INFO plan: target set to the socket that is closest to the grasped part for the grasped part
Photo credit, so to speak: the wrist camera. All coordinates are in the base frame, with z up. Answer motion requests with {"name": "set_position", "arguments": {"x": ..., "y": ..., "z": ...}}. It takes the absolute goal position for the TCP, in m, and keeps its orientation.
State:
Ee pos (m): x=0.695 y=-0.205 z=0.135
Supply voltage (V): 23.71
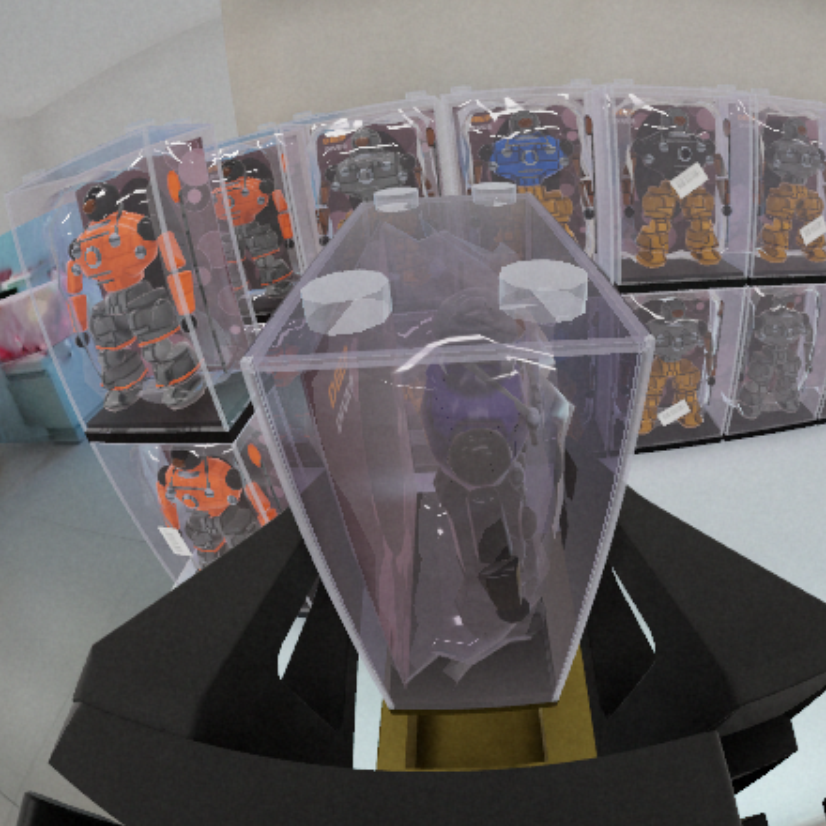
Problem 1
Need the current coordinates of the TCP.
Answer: x=0.695 y=-0.205 z=0.135
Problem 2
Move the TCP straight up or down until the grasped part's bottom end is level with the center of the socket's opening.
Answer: {"name": "set_position", "arguments": {"x": 0.695, "y": -0.205, "z": 0.098}}
